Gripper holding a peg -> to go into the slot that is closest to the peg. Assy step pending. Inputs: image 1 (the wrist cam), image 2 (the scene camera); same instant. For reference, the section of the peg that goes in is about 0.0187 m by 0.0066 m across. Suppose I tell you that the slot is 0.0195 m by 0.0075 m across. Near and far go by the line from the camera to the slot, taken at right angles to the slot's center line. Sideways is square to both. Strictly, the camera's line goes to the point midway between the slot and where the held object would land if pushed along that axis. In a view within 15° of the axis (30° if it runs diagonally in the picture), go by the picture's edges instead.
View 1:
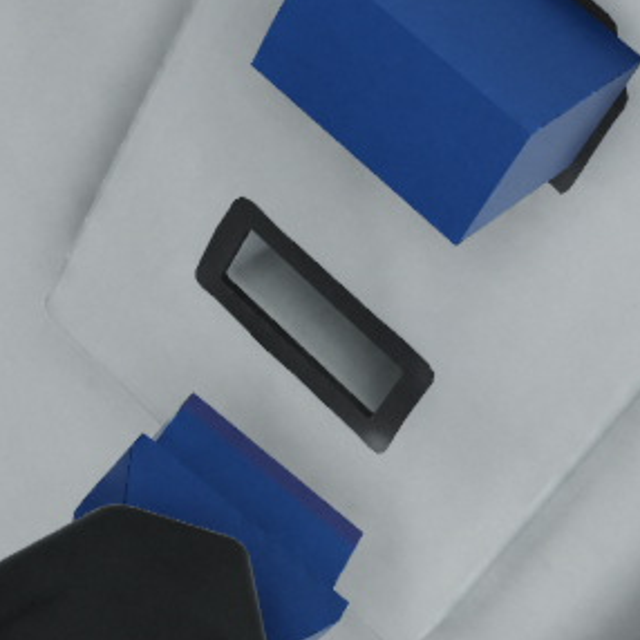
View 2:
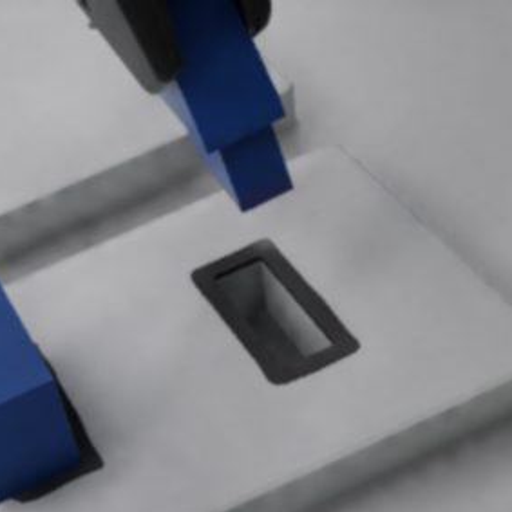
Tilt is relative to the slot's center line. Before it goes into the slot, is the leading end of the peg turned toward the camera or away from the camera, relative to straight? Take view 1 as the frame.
away
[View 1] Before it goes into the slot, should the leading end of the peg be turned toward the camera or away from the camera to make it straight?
toward
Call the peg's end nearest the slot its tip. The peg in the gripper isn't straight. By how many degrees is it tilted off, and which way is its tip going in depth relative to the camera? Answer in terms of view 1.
11°, tip away from the camera
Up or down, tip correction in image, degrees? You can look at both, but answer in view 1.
Down 12°
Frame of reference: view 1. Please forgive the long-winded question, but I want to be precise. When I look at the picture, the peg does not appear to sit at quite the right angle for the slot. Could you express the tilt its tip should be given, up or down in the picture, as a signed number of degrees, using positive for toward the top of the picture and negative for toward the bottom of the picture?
-12°
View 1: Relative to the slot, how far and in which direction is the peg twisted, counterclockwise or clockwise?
It's twisted 6° clockwise.
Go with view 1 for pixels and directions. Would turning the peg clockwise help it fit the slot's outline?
No.
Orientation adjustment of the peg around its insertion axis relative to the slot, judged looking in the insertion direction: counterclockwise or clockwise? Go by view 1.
counterclockwise
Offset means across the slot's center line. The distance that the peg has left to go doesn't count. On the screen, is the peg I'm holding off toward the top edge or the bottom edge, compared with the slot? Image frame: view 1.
bottom
